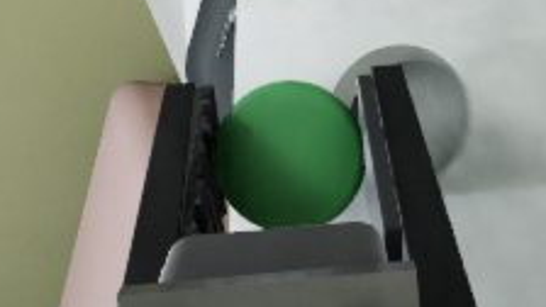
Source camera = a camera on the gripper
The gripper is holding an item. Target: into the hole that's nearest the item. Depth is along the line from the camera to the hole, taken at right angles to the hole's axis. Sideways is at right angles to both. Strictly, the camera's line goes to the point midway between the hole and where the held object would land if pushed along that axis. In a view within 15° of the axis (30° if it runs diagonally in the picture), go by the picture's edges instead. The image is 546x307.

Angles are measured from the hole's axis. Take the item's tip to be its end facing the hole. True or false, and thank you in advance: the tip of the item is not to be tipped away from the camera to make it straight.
True
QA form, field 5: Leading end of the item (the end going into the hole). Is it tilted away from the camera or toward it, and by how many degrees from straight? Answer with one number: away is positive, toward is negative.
24°
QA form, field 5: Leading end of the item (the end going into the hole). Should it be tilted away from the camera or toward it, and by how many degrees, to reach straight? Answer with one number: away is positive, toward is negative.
-24°
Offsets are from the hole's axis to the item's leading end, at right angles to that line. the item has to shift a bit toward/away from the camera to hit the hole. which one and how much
toward, 14.9 mm
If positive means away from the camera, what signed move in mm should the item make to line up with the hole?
-14.9 mm
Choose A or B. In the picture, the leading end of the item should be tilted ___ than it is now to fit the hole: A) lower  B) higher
A
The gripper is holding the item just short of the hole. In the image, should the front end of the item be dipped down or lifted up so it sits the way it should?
down
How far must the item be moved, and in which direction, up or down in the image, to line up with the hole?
18.7 mm up
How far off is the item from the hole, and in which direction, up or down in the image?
18.7 mm down
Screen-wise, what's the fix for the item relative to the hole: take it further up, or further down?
Take it further up on the screen.
